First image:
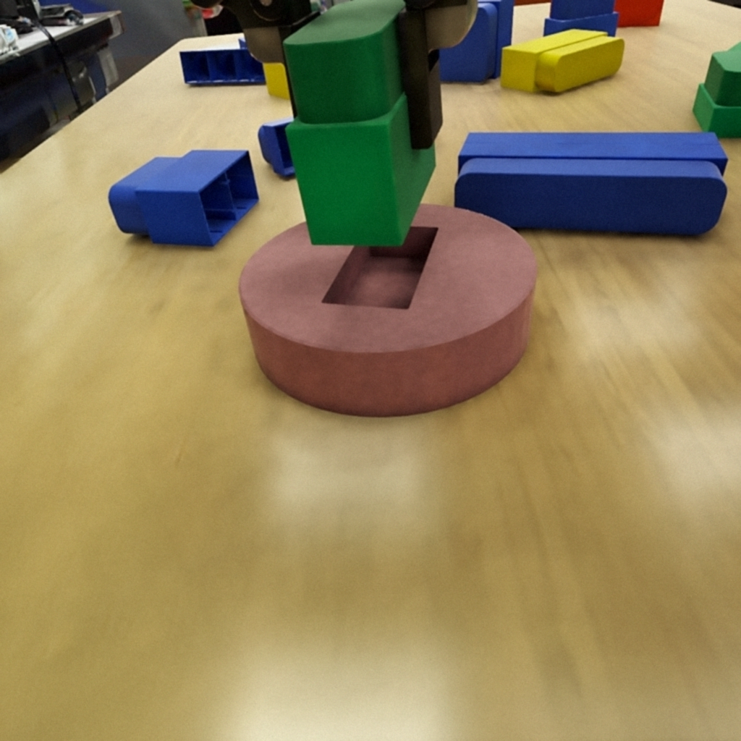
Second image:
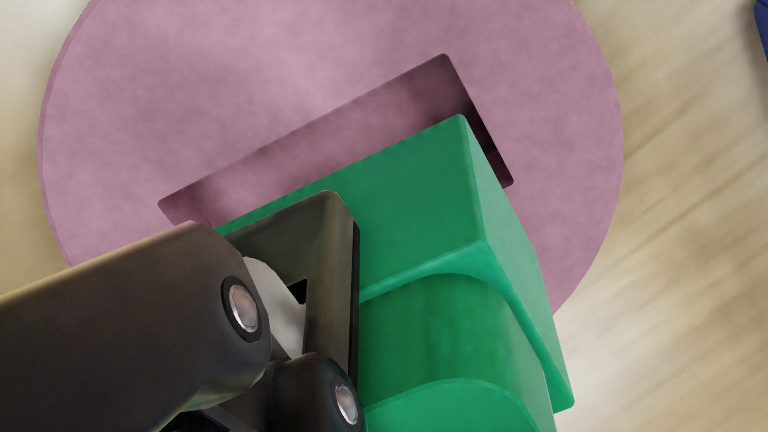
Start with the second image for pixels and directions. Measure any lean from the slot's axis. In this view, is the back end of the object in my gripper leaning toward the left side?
Yes

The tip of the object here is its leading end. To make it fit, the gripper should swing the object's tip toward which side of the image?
Left
